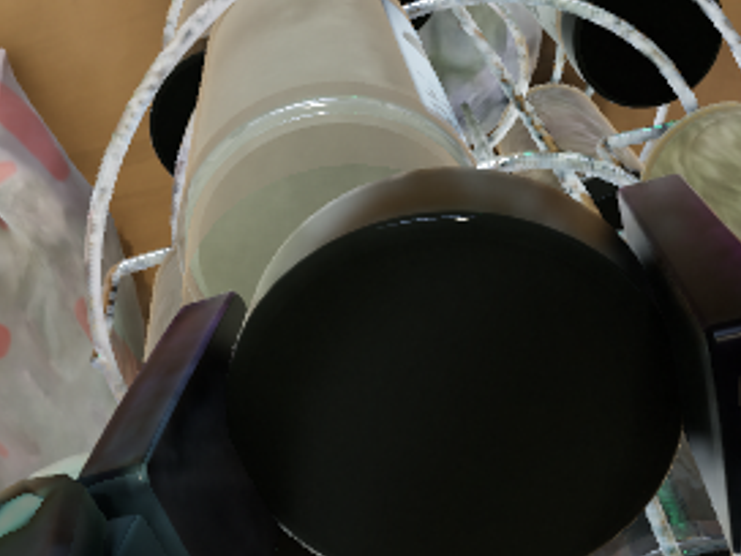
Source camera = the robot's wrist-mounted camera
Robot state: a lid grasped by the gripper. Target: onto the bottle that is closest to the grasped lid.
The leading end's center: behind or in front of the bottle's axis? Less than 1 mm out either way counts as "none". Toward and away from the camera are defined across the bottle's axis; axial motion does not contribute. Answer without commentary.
none
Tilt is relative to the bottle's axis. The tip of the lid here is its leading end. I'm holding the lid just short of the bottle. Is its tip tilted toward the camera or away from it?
Away from the camera.
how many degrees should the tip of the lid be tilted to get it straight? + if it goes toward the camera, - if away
+10°
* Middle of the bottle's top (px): (337, 249)
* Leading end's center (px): (455, 366)
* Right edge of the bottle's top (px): (493, 215)
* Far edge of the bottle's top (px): (368, 368)
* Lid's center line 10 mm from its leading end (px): (455, 421)
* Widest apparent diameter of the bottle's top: 316 px
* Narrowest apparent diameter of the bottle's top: 267 px
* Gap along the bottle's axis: 28.1 mm
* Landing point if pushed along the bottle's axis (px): (415, 230)
